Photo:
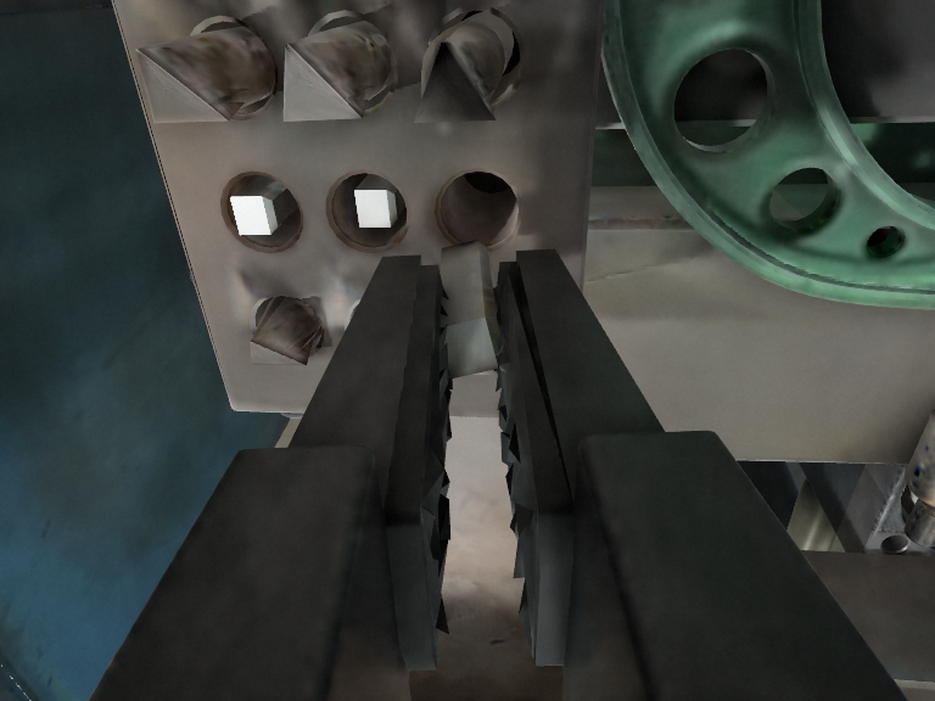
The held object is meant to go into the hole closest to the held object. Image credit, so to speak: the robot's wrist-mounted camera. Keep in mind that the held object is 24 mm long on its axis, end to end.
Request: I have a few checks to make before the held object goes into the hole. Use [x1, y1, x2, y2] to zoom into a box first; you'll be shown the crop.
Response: [280, 80, 620, 420]
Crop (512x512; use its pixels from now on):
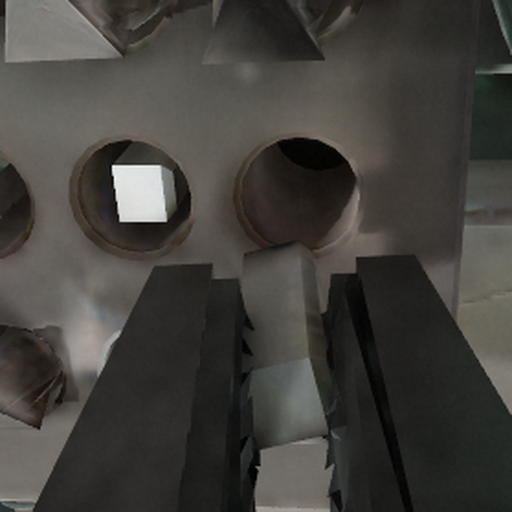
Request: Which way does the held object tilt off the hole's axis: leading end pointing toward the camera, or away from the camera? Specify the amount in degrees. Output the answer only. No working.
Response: Away, 4°
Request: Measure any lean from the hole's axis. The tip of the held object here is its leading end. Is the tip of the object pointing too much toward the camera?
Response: No
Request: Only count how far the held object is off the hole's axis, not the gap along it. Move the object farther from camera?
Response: No
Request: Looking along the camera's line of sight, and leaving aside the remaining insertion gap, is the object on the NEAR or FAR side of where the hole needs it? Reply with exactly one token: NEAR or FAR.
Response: FAR
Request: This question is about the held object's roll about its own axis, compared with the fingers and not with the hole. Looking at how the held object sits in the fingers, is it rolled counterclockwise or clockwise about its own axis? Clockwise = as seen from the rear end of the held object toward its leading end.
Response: Counterclockwise
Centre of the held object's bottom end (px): (284, 276)
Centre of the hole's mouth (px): (299, 198)
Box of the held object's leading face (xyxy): [243, 236, 325, 314]
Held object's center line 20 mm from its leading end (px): (289, 379)
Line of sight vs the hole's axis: 19°
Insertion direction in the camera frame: [0.10, -0.52, 0.85]
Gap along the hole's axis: 12.8 mm
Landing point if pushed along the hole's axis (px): (297, 225)
